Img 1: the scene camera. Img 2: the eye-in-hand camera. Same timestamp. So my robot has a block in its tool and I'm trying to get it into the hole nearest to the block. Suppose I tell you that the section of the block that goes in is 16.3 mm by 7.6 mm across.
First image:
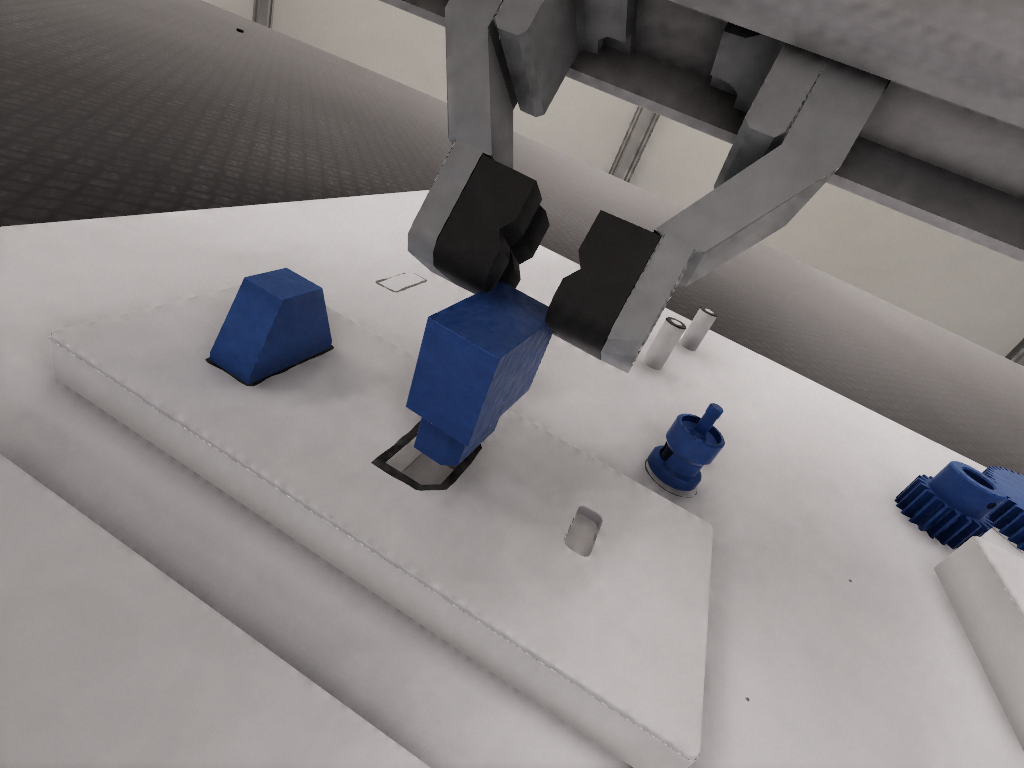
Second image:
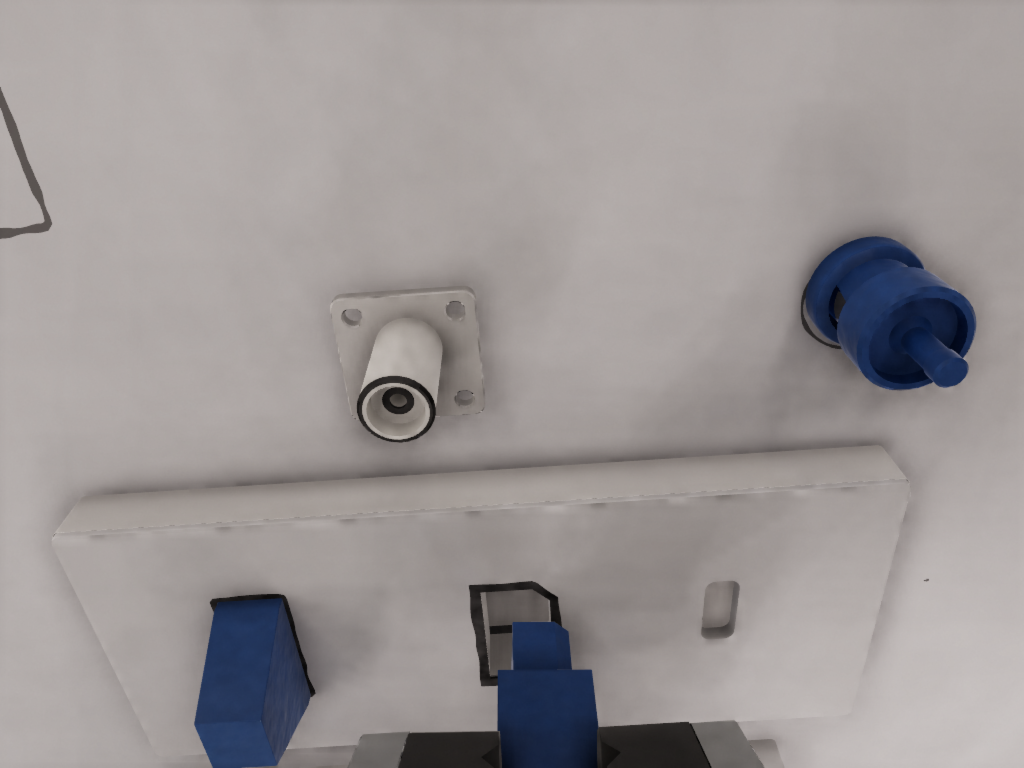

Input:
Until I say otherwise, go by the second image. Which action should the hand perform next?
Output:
Swing the block's back end 4.3° toward the camera, pivoting on its leading end. Twist it 4.0° counterclockwise, as seen from its back end. Move the block 2.7 mm left. Then push it straight in.
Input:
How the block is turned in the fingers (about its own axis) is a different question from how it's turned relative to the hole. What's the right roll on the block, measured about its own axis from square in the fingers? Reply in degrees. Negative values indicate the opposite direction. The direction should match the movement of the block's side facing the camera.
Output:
+3.2
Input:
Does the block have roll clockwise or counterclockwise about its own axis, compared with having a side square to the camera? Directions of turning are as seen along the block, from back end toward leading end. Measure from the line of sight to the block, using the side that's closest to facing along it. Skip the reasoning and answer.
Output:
clockwise
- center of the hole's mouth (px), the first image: (436, 450)
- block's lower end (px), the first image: (459, 435)
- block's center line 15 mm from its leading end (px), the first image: (482, 367)
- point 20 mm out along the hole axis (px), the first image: (470, 358)
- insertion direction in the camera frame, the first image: [-0.35, 0.80, 0.50]
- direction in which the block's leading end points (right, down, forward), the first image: [-0.30, 0.77, 0.56]
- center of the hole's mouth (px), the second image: (518, 635)
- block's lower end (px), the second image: (538, 658)
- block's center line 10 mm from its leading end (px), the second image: (542, 726)
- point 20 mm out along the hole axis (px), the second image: (523, 765)
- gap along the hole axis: 4.9 mm
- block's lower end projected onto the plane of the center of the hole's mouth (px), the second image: (536, 631)
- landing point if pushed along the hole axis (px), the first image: (451, 456)
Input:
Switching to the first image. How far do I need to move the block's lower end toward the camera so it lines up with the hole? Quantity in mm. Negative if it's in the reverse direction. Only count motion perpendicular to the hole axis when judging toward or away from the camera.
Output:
-0.2
